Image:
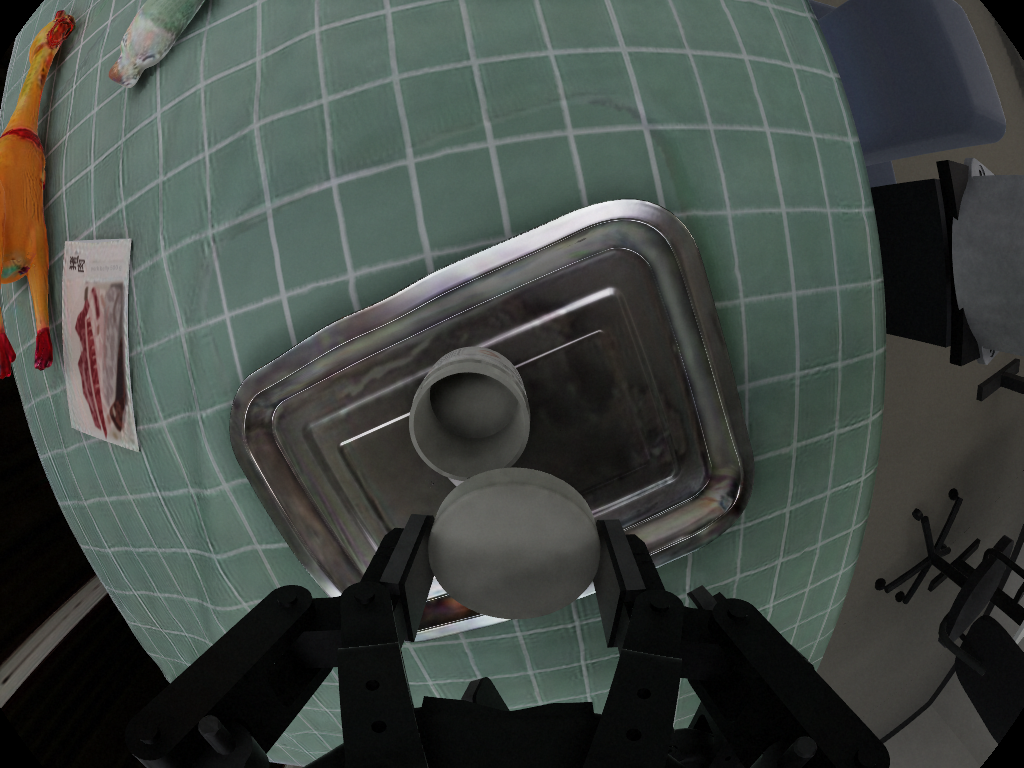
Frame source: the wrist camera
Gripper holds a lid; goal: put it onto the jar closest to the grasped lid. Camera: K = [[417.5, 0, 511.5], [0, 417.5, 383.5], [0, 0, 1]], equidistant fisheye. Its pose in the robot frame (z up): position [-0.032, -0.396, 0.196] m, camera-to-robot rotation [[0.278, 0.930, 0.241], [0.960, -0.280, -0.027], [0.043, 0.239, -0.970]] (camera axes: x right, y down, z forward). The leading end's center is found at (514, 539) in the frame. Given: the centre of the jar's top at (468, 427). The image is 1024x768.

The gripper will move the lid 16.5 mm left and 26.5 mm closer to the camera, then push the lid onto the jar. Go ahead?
Not yet. Swing the lid's tail end 4° right, pivoting on its leading end. Then make that move, and push it straight on.

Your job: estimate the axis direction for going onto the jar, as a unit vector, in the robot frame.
[0.00, 0.00, -1.00]

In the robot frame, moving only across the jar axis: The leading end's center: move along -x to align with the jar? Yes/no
Yes

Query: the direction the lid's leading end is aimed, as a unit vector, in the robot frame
[0.02, 0.07, -1.00]
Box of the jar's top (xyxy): [409, 368, 529, 481]
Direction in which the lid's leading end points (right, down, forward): [0.03, -0.24, 0.97]
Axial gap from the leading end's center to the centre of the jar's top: 34.6 mm
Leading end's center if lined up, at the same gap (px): (462, 466)
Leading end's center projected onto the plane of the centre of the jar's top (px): (510, 490)
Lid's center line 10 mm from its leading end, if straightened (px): (516, 558)
